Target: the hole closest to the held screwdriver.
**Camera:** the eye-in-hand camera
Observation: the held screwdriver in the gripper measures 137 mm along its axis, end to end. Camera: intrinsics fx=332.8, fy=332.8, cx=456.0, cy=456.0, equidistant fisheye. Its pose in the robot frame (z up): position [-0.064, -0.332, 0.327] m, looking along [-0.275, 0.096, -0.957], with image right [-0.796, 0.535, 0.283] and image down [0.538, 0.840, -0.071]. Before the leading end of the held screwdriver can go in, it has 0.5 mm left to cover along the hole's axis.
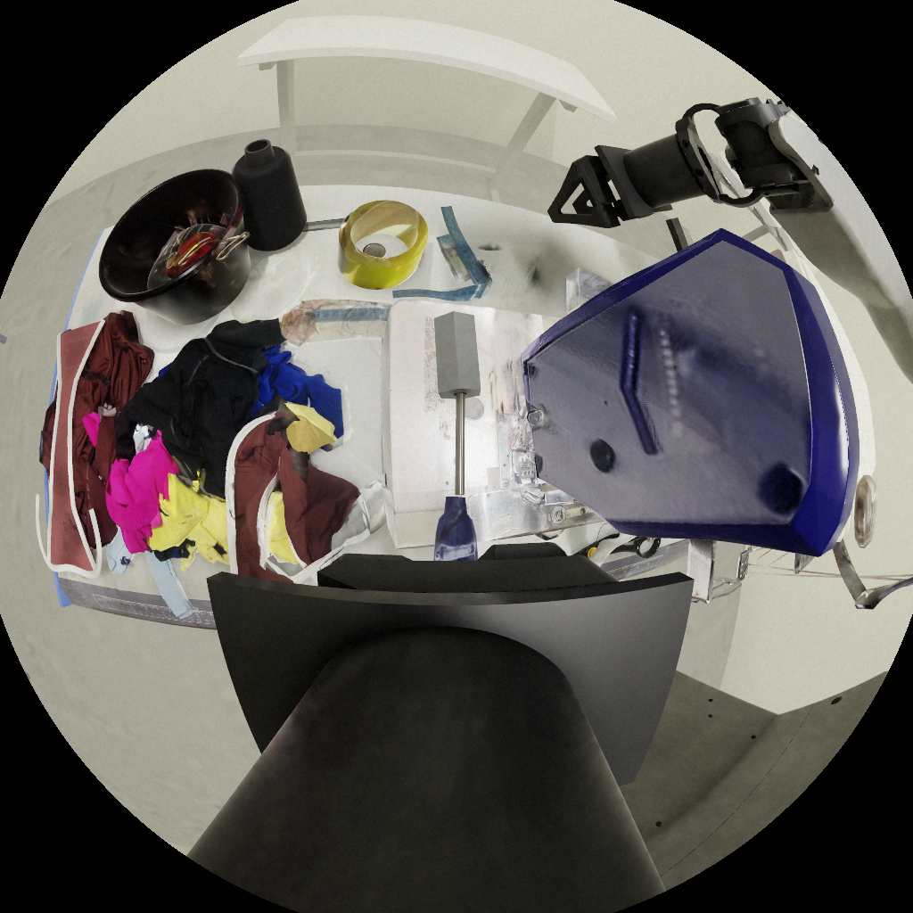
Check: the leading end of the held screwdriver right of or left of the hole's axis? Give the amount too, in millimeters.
Right, 0.3 mm

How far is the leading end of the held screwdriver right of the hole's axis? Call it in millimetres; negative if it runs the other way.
0.3

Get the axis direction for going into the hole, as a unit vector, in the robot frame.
[-0.50, -0.87, 0.00]

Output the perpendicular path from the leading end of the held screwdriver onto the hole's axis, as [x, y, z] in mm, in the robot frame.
[-0.4, 0.2, -2.4]

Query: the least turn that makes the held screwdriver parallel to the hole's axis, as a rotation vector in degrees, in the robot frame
[-4, 2, 5]

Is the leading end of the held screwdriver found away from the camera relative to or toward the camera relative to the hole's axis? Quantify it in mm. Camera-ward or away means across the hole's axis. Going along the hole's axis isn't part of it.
Hard to tell from this view: somewhere between 7.0 mm toward and 3.0 mm away. A closer look or another angle would help.

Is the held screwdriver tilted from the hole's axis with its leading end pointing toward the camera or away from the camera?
Away

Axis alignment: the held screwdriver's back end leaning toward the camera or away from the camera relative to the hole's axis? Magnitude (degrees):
Toward, 5.6 deg

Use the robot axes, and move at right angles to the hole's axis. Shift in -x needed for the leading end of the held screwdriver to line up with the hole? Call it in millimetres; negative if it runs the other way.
0.4

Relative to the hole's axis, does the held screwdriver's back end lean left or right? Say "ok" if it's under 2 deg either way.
Left

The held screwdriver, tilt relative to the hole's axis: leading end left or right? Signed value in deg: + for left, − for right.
-3.7

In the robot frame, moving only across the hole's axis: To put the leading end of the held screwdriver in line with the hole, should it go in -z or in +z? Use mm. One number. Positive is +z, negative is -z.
-2.4
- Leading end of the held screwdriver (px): [460, 394]
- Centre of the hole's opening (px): [459, 394]
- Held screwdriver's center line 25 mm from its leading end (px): [460, 441]
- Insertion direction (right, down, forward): [-0.07, -1.00, 0.05]
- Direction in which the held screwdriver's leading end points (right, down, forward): [0.00, -0.99, 0.15]
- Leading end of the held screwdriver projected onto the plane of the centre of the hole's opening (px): [460, 393]
